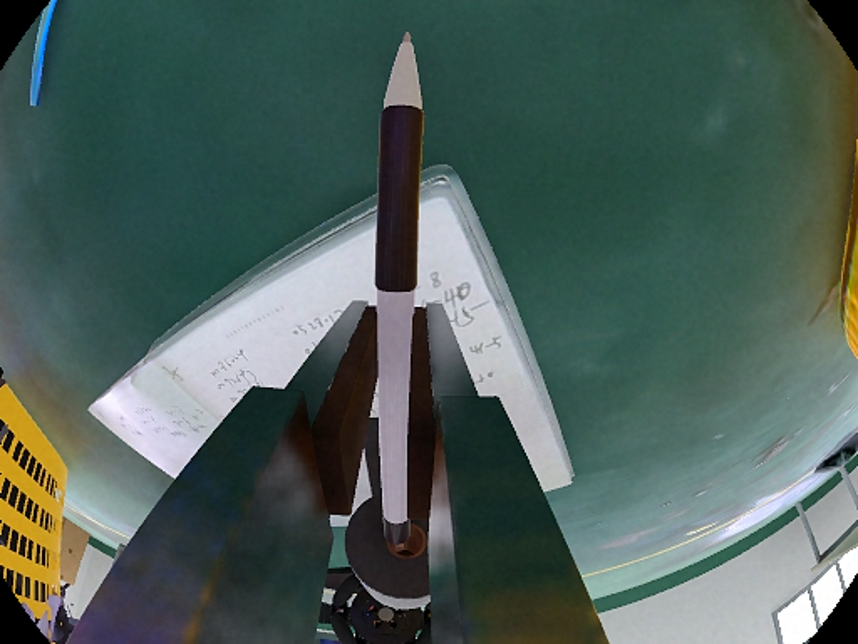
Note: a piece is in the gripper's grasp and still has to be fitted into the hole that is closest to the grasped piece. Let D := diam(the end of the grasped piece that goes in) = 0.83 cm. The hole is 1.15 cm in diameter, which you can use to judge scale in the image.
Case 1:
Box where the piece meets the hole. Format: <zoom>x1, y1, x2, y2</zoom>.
<zoom>340, 474, 510, 644</zoom>
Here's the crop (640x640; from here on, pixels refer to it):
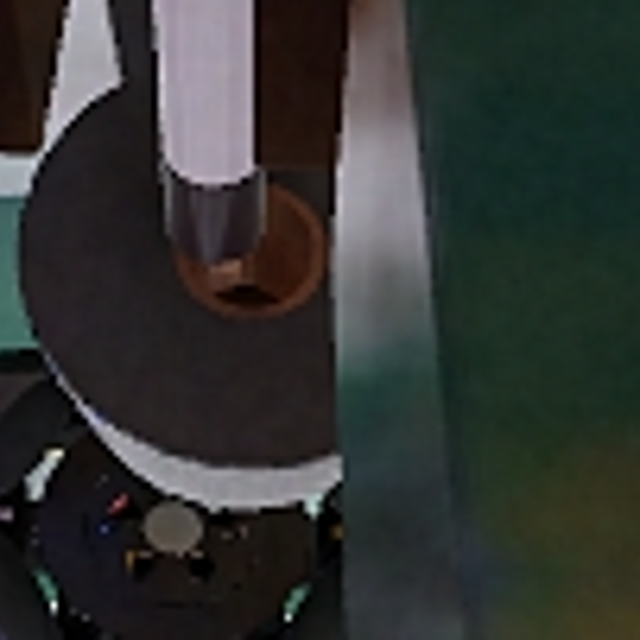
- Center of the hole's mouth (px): [250, 249]
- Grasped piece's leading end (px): [215, 234]
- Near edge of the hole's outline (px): [249, 308]
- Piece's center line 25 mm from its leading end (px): [210, 37]
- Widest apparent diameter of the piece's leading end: 95 px
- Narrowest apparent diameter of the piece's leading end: 71 px
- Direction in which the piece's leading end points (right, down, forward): [-0.04, 0.96, 0.29]
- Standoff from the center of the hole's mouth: 7.0 mm
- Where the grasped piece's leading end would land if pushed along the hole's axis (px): [216, 254]
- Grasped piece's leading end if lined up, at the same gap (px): [252, 229]
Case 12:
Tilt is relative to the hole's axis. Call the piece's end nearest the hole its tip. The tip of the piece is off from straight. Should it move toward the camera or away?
away
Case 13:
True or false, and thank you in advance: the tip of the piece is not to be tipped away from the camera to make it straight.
False
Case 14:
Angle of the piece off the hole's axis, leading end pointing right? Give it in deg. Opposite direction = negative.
2
